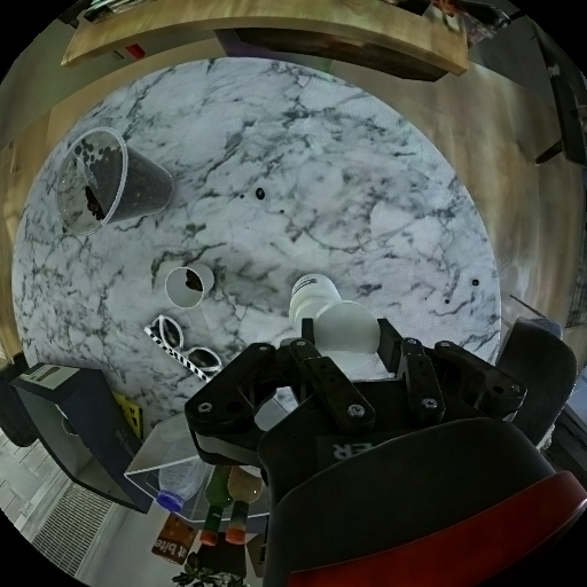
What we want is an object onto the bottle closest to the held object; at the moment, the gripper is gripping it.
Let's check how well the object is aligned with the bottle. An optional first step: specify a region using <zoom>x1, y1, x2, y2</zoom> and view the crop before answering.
<zoom>280, 240, 420, 380</zoom>
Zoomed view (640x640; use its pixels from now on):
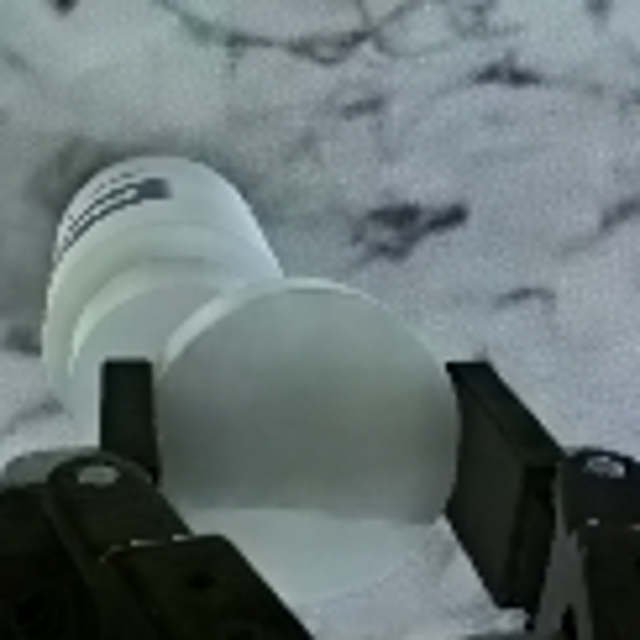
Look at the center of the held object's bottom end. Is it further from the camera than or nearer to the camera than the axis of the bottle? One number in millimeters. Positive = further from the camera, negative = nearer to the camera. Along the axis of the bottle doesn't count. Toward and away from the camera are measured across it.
-4
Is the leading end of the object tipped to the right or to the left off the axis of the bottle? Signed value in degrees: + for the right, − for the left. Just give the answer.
-3.0
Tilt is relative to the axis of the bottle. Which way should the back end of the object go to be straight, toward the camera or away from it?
Away from the camera, by 9.8°.
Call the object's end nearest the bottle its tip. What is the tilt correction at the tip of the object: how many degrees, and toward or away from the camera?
9.8° toward the camera
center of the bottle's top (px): (181, 391)
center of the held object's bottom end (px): (290, 430)
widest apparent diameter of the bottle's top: 225 px
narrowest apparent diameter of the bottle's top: 203 px
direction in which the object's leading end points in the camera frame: [0.03, -0.09, 1.00]
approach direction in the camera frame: [0.03, -0.27, 0.96]
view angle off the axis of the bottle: 23.2°
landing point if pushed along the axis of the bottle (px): (260, 349)
